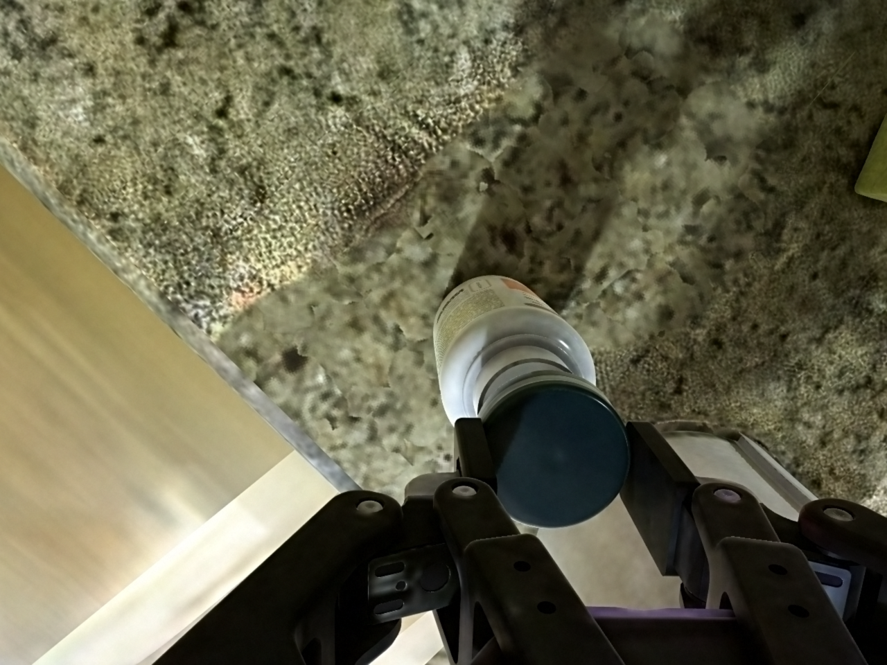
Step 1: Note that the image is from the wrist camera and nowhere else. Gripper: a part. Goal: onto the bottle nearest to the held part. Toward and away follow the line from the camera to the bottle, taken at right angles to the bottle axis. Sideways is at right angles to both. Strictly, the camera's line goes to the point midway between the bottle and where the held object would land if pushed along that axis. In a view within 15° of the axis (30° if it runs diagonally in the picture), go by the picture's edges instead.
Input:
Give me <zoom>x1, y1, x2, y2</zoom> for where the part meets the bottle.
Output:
<zoom>440, 310, 680, 550</zoom>
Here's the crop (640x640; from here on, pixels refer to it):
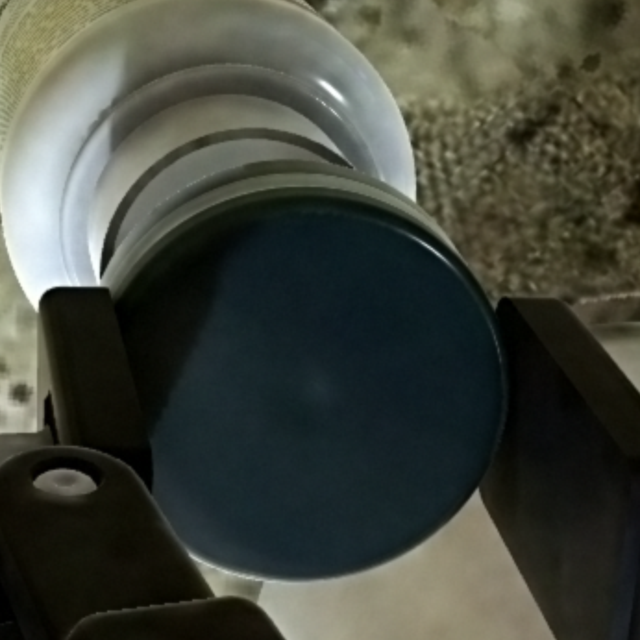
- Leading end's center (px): x=281, y=344
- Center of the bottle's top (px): x=246, y=269
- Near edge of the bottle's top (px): x=180, y=144
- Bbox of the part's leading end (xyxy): [86, 158, 478, 522]
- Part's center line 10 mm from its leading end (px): x=297, y=385
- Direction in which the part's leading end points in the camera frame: [0.01, -0.23, 0.97]
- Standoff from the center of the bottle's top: 8.9 mm
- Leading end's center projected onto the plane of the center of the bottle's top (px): x=265, y=312
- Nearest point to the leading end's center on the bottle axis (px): x=262, y=300
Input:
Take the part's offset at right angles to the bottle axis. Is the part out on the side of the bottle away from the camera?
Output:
Yes
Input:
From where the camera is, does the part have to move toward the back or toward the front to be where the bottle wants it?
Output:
front
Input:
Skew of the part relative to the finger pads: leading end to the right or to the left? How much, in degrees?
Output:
Right, 2 degrees
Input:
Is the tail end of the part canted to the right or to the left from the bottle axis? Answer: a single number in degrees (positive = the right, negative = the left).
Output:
-3
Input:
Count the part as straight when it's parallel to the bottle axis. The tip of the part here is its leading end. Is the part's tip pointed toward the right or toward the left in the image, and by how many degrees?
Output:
Toward the right, 3°
